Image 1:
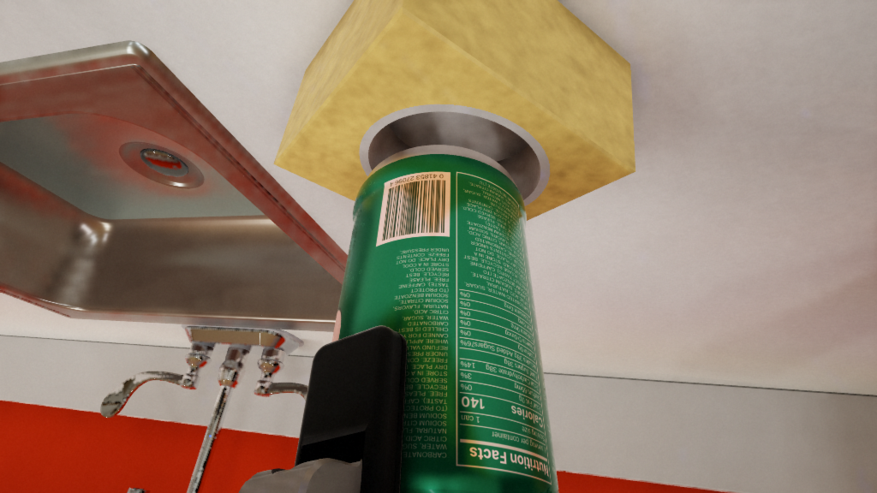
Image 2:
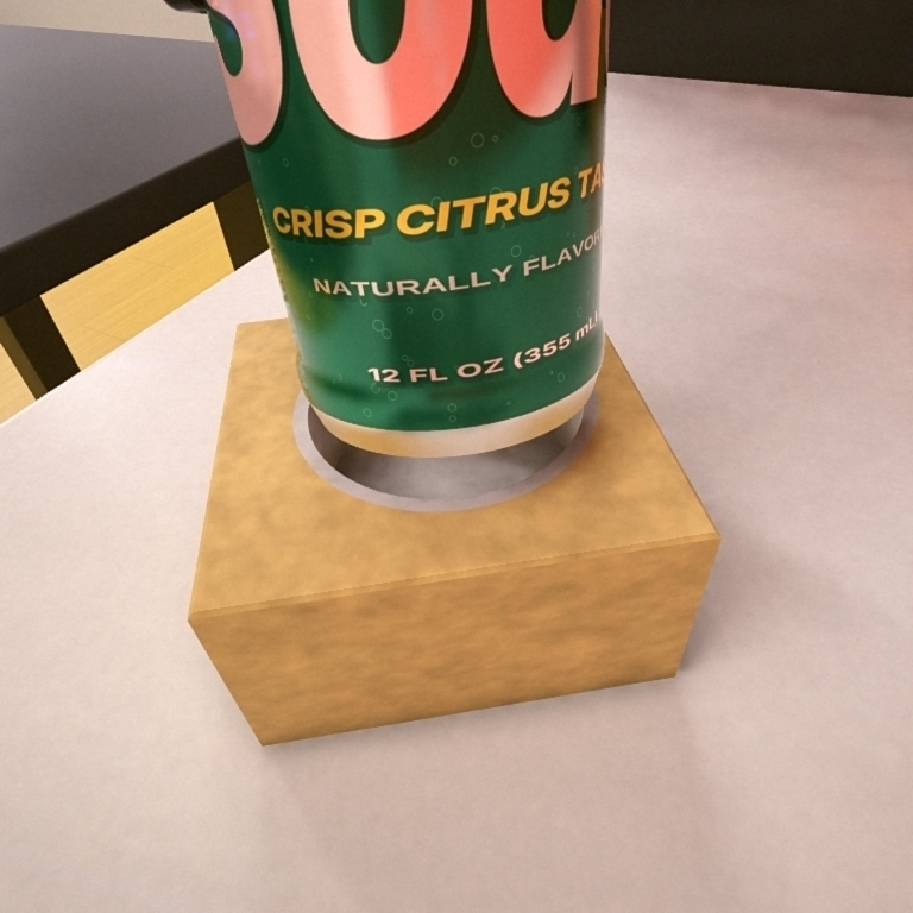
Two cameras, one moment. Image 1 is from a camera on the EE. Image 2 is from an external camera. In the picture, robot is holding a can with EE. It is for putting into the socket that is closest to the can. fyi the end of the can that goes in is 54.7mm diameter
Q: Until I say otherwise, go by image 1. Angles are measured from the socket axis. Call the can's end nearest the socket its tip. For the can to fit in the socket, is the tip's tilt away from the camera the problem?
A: Yes
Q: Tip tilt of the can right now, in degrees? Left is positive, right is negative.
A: +5°
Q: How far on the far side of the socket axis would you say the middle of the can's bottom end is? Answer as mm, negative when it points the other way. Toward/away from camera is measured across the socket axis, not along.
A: 7.0
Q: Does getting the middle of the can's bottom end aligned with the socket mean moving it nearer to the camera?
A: yes
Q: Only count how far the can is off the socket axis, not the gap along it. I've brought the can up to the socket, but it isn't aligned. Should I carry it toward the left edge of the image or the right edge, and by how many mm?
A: The right edge, 2.7 mm
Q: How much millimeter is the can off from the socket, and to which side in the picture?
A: 2.7 mm to the left
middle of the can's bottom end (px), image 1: (440, 202)
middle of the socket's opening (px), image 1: (453, 171)
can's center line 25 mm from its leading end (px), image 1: (438, 265)
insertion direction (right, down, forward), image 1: [0.13, -0.89, 0.44]
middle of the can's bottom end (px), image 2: (454, 386)
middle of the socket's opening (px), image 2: (444, 398)
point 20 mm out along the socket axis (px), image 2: (437, 312)
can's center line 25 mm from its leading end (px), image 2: (438, 251)
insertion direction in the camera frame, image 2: [0.06, 0.72, 0.69]
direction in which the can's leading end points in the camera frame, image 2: [0.11, 0.85, 0.52]
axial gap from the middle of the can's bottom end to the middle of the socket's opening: 8.4 mm
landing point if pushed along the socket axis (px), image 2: (457, 420)
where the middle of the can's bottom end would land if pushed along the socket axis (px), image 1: (443, 181)
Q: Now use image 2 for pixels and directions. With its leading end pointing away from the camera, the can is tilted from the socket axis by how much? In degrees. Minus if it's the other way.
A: -12
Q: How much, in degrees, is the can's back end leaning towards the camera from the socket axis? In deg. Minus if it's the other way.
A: -12
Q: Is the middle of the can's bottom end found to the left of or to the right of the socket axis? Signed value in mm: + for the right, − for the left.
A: 2.1
